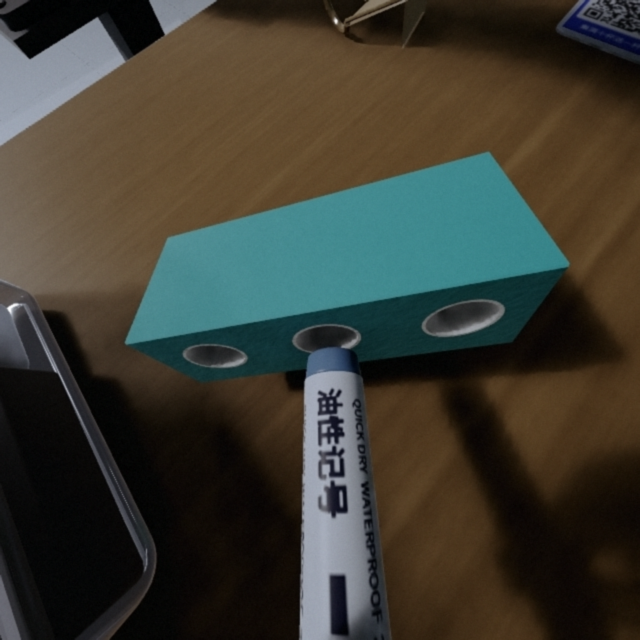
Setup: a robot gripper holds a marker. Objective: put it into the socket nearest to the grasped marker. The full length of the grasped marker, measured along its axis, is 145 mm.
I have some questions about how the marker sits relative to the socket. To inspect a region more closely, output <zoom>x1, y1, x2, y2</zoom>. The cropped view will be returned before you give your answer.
<zoom>150, 200, 540, 590</zoom>
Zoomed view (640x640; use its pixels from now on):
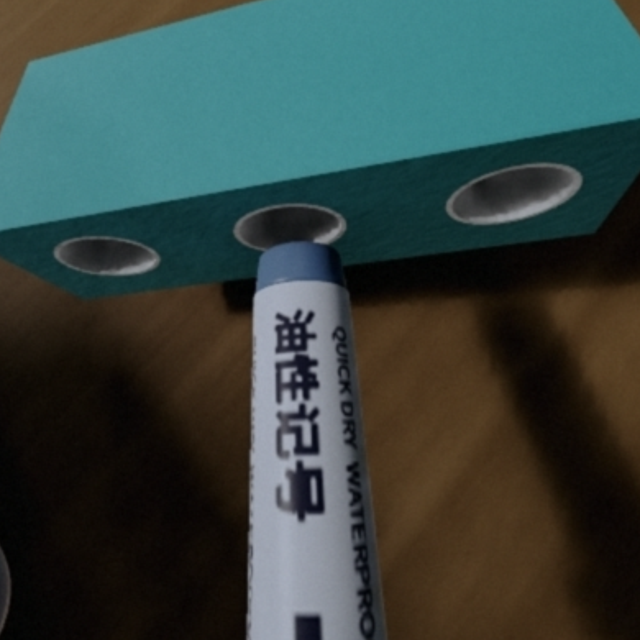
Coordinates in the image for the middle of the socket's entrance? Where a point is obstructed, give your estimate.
(289, 230)
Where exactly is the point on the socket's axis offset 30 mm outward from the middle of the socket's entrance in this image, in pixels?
(297, 405)
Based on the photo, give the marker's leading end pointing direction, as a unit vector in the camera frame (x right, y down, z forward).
[-0.02, -0.84, 0.54]
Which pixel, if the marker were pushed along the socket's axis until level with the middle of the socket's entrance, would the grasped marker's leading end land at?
(298, 238)
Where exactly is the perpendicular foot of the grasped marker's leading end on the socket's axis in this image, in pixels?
(290, 248)
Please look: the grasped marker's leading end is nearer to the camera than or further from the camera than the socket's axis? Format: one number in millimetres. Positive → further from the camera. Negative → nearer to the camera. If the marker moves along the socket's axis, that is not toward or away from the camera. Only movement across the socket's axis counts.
3.7
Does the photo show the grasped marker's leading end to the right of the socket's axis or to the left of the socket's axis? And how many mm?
1.6 mm right
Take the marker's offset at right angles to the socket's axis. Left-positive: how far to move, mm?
1.6 mm
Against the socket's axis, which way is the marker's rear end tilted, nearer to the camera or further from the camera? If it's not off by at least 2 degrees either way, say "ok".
ok
